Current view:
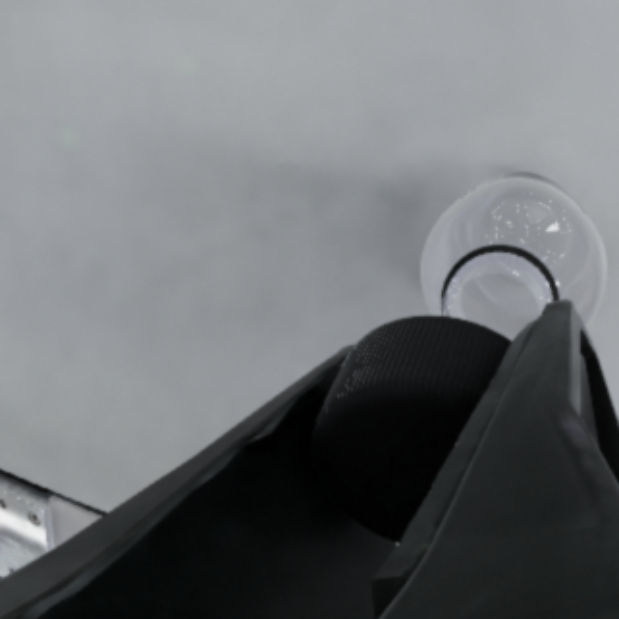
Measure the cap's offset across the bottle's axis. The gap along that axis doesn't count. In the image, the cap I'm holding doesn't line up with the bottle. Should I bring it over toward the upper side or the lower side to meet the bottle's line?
lower
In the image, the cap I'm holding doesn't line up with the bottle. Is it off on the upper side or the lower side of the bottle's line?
upper
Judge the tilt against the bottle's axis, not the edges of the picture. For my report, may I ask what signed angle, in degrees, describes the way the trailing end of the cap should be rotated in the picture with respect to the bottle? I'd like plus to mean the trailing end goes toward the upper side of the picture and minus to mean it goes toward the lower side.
+19°
